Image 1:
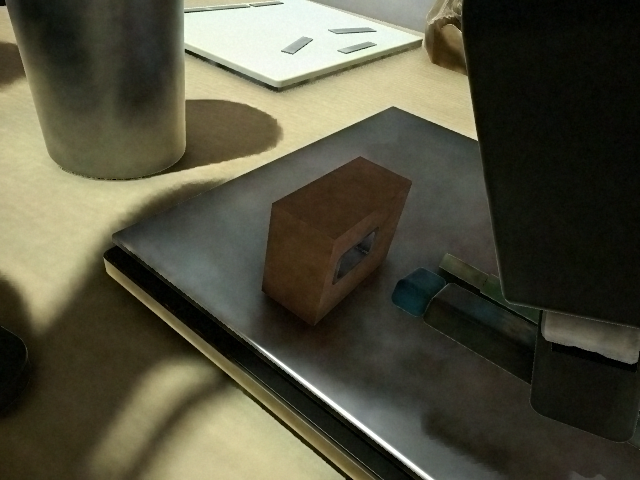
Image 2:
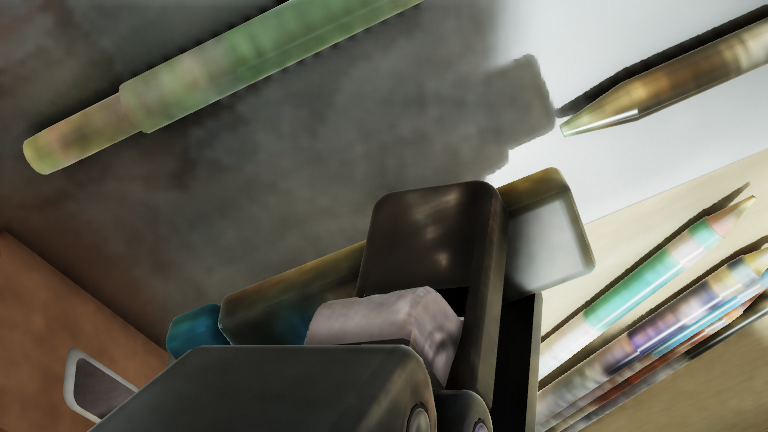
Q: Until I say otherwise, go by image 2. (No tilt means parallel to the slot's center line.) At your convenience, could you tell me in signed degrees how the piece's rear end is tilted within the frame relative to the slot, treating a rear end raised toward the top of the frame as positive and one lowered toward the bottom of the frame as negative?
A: -2°

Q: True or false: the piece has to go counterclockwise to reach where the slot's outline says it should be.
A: True.

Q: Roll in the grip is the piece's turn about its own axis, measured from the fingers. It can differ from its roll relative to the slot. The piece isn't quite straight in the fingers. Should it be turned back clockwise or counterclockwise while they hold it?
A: It should be turned back counterclockwise, 10 degrees.

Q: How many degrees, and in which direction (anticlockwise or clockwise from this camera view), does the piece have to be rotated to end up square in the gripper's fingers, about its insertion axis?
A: 10°, anticlockwise
